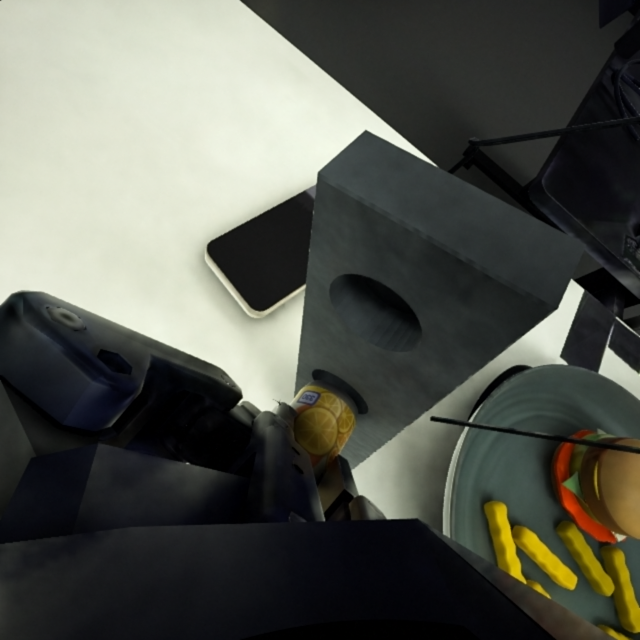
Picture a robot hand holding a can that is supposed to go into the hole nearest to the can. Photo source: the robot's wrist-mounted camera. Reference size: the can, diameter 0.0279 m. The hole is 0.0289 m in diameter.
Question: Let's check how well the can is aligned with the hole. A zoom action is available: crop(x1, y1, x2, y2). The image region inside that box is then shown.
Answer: crop(280, 340, 420, 480)
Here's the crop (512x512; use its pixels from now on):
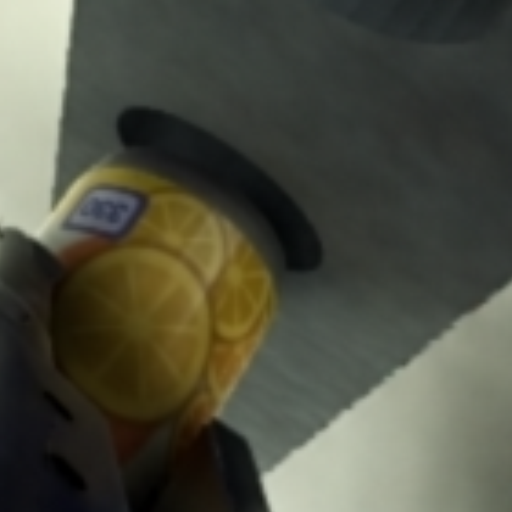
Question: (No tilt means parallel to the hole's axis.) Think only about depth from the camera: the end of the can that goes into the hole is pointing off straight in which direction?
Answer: Away from the camera
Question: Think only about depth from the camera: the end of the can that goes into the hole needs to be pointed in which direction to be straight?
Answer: Toward the camera
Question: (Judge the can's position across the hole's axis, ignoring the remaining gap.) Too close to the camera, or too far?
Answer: Too far.
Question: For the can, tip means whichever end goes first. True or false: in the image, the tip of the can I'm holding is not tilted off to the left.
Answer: False
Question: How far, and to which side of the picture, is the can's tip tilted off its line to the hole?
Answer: 2° to the left
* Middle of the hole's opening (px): [216, 191]
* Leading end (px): [188, 227]
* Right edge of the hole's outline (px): [318, 268]
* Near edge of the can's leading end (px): [224, 175]
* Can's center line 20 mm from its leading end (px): [101, 358]
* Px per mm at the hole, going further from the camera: 2.9
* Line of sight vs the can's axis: 58°
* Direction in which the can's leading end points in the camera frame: [0.50, -0.57, 0.65]
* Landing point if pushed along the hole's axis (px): [204, 204]
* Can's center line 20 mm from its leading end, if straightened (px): [88, 366]
